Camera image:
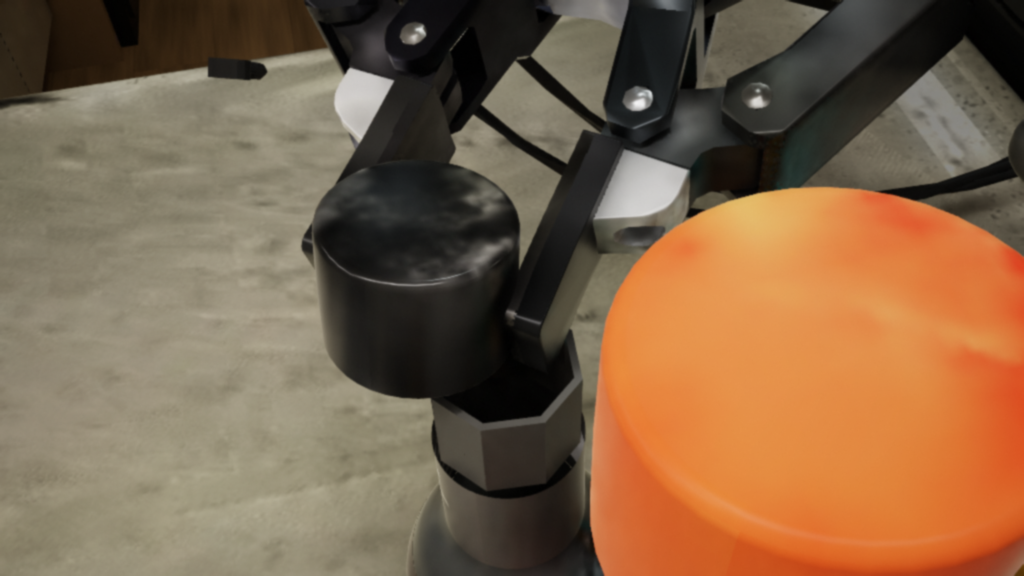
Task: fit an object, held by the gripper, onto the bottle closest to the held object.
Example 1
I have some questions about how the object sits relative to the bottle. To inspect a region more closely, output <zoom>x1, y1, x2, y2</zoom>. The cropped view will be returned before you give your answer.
<zoom>260, 110, 710, 560</zoom>
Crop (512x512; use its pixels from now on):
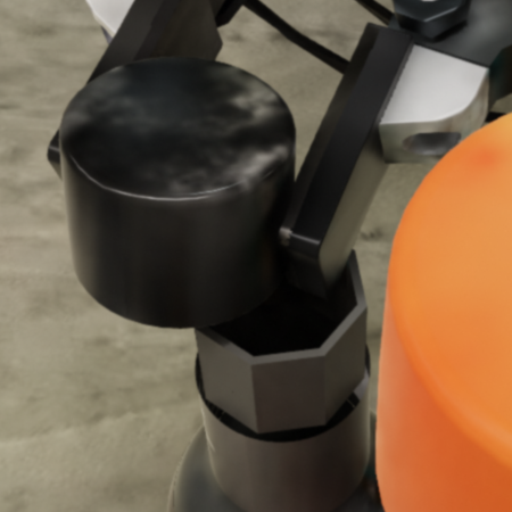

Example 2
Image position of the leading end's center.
[181, 247]

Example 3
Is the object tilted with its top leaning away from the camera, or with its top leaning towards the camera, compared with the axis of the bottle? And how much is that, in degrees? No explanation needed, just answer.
7° away

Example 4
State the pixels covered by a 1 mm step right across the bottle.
6.4

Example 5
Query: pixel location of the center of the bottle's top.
[276, 288]

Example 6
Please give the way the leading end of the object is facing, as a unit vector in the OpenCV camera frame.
[-0.05, 0.74, 0.67]

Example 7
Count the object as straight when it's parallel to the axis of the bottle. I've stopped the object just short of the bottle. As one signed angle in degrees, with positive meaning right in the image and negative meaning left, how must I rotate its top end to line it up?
-6°

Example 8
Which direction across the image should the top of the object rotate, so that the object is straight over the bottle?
Left

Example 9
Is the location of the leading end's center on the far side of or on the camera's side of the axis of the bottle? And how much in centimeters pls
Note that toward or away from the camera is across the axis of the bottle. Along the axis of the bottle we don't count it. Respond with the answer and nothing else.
0.39 cm to the far side

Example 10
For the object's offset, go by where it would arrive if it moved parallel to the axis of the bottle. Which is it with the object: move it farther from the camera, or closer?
Move it closer to the camera, 3.9 mm.

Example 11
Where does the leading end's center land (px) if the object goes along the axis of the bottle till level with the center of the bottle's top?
[186, 278]

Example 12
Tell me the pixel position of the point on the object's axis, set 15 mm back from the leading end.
[180, 172]
